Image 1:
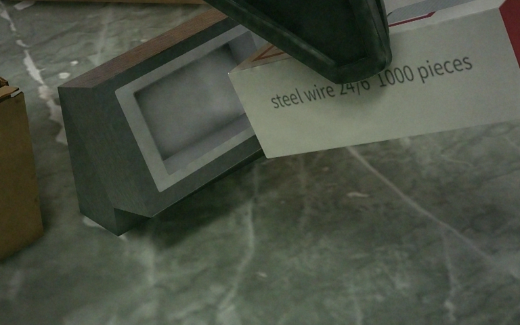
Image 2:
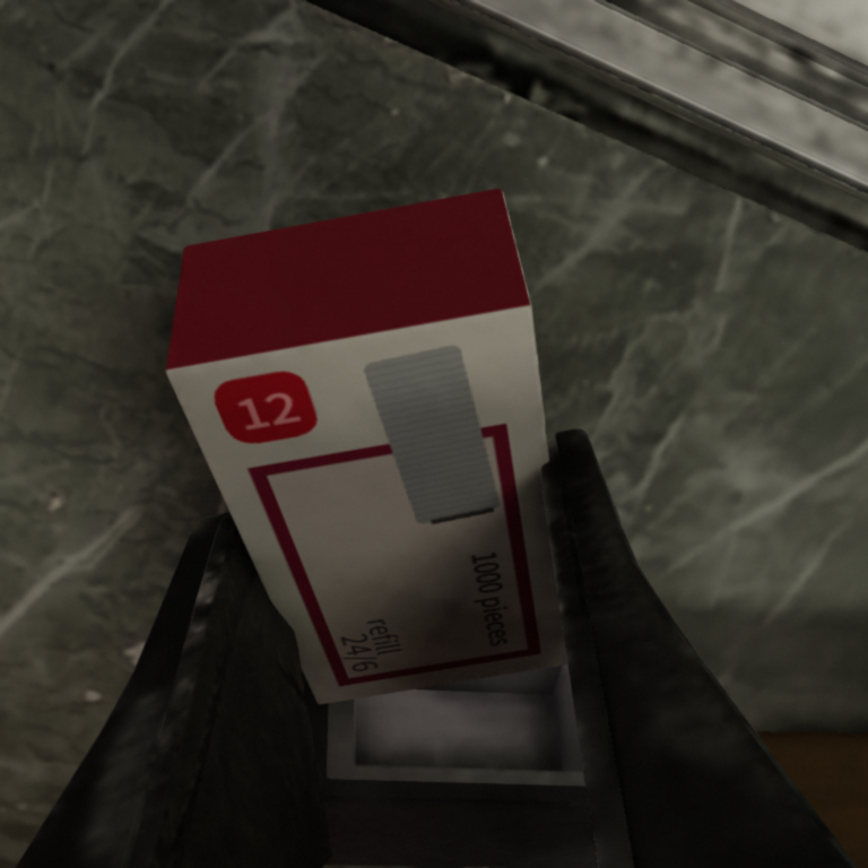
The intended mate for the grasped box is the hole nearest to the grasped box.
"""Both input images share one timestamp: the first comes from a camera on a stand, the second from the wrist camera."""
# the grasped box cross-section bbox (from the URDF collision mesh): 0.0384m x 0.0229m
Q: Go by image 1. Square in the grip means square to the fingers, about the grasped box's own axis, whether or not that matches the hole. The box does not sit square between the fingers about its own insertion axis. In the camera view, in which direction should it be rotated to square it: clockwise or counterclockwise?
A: Clockwise
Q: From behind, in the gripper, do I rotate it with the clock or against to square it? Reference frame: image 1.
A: with
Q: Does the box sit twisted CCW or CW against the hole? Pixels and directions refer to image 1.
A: It sits twisted 2.0° CCW.
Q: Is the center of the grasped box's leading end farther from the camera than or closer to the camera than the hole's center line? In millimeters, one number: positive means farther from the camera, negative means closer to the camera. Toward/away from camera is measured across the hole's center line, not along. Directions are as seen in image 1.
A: 7.3
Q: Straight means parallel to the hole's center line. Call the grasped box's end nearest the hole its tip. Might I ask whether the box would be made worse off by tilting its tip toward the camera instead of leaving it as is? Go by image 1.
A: Yes
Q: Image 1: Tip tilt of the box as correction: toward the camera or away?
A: As correction, the tip should be tilted 14.3° away from the camera.
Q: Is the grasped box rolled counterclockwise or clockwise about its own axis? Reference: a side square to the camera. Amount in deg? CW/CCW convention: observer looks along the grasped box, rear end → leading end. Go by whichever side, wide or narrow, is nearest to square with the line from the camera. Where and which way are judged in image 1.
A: 18.2 deg counterclockwise
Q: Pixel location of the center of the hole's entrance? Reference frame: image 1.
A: (210, 101)
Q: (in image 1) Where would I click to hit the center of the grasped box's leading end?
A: (288, 81)
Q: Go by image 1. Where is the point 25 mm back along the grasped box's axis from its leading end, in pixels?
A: (371, 62)
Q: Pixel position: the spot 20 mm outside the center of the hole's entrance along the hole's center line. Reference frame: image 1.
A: (252, 103)
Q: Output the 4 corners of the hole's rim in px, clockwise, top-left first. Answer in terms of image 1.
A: (132, 93), (249, 30), (279, 108), (168, 176)
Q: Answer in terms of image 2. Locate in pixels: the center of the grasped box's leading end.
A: (437, 621)
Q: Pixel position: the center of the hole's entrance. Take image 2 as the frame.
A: (467, 705)
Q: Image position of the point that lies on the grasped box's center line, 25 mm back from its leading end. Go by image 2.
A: (410, 520)
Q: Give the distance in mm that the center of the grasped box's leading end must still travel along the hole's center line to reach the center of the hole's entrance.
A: 25.0 mm
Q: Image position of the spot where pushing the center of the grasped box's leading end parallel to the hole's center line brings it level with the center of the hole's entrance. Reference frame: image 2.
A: (416, 712)
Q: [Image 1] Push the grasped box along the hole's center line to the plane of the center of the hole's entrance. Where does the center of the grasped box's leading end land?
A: (233, 81)
